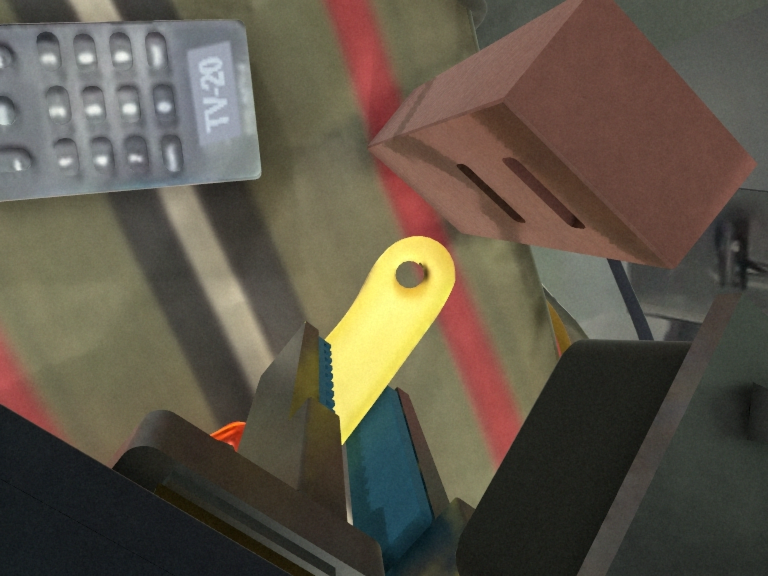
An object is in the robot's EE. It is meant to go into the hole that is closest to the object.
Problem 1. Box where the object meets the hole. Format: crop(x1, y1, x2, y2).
crop(270, 70, 670, 470)
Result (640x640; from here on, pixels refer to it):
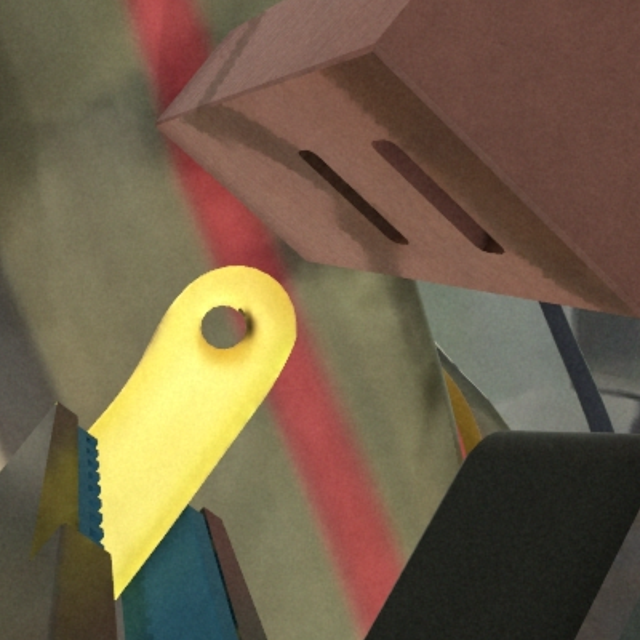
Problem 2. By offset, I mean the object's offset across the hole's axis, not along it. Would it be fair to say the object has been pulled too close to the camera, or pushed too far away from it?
pulled
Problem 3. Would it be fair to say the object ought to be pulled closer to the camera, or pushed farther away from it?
pushed
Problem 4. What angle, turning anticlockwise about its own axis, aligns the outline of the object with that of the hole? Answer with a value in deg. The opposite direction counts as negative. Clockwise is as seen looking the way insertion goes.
-19
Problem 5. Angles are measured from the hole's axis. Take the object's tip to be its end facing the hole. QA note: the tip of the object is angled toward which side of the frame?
Left
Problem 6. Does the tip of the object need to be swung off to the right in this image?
Yes.
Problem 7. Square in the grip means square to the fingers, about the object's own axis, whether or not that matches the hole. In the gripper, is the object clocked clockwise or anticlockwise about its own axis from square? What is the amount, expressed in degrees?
18 deg anticlockwise
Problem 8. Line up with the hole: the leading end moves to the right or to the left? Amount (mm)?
2.3 mm right
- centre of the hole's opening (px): (353, 198)
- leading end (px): (270, 277)
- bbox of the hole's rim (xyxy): [299, 150, 408, 244]
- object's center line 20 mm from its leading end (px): (191, 389)
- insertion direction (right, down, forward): [0.63, -0.78, 0.03]
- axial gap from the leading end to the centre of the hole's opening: 17.1 mm
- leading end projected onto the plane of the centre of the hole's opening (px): (343, 186)
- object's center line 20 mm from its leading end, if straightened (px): (184, 383)
